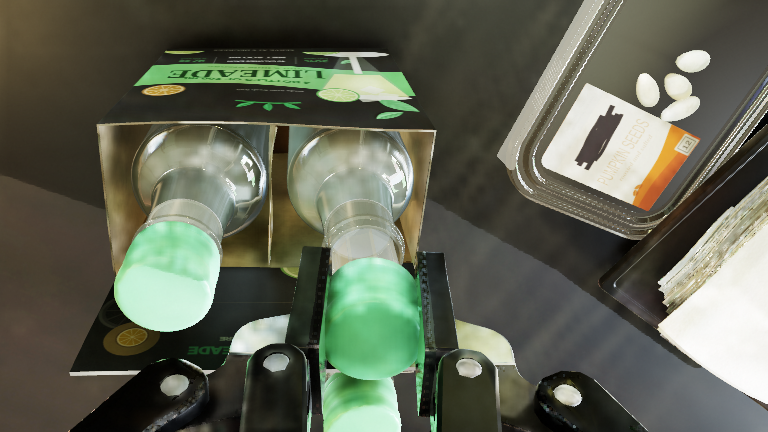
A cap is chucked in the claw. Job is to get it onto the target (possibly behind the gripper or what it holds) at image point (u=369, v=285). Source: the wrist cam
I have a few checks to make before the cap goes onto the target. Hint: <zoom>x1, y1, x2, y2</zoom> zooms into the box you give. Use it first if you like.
<zoom>300, 210, 470, 380</zoom>
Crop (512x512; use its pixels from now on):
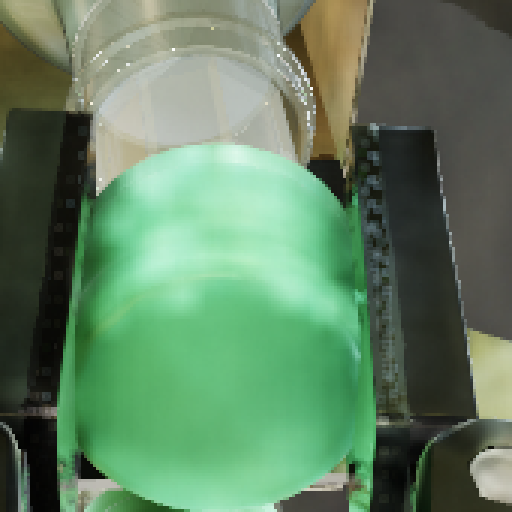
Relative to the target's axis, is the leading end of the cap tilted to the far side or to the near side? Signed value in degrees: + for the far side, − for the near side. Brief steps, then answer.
Leading end at [216, 262]
10 mm back along its center line: [216, 332]
If it were straight, that would be at [228, 334]
The difference has a component of 3.1 px to the near side
At about 9.37 px/mm, that's 3.1 / 9.37 = 0.3 mm
Its tail end leans asin(0.3 / 10) = 2° that way, so its leading end points to the far side
Answer: +2
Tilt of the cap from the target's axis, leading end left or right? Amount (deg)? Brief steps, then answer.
Leading end at [216, 262]
10 mm back along its center line: [216, 332]
If it were straight, that would be at [228, 334]
The difference has a component of 12.0 px left
At about 12.0 px/mm, that's 12.0 / 12.0 = 1.0 mm
Its tail end leans asin(1.0 / 10) = 6° that way, so its leading end points right
Answer: 6 degrees right
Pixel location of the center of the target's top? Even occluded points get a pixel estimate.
[208, 228]
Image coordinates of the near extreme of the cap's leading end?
[195, 141]
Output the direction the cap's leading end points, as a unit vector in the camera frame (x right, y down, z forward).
[-0.02, -0.47, 0.88]
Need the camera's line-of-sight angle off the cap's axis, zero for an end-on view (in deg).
36
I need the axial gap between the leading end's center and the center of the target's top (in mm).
8.8
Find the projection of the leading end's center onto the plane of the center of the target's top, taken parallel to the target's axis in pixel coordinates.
[206, 204]
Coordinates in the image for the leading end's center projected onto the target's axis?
[218, 286]
